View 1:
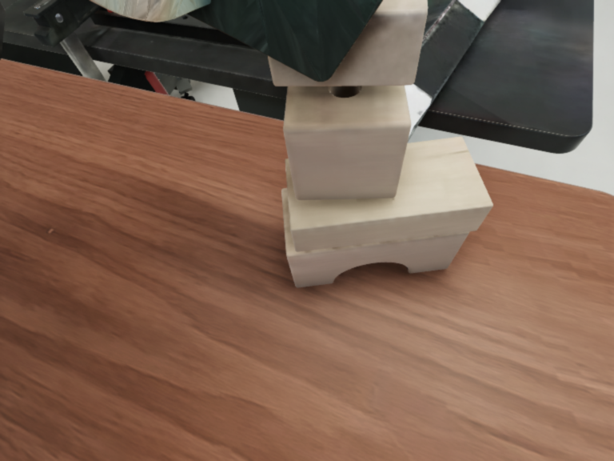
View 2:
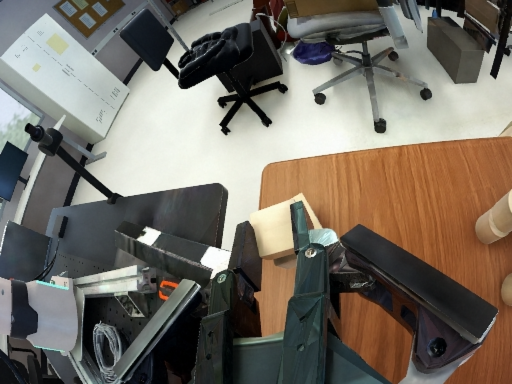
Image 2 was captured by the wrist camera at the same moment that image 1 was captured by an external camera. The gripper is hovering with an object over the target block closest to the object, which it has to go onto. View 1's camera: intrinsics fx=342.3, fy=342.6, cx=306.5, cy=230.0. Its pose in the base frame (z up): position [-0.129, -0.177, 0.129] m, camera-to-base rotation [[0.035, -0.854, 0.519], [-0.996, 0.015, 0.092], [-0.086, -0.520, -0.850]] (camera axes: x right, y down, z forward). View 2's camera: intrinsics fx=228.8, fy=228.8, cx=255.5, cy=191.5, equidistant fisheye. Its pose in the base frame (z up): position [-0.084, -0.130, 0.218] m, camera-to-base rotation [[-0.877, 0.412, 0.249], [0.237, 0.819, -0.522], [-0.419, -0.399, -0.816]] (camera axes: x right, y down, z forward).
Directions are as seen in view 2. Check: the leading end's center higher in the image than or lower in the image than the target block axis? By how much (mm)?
higher, 0.3 mm
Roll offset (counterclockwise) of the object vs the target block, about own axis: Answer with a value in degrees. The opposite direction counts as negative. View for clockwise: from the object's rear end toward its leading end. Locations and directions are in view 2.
-4
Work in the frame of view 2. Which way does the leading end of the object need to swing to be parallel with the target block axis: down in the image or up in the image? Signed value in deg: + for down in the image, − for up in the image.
0
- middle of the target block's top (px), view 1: [345, 86]
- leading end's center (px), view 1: [346, 45]
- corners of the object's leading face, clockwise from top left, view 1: [291, 12], [409, 8], [415, 87], [273, 88]
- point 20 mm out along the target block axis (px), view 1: [345, 2]
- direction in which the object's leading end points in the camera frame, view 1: [0.09, 0.51, 0.85]
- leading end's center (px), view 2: [283, 233]
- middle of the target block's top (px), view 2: [287, 238]
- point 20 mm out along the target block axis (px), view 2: [278, 230]
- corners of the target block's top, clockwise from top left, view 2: [262, 226], [300, 210], [315, 250], [274, 266]
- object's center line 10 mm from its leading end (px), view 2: [278, 229]
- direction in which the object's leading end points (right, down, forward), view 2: [0.41, 0.40, 0.82]
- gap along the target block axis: 11.1 mm
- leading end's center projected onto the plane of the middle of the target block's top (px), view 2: [288, 237]
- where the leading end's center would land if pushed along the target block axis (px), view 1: [345, 88]
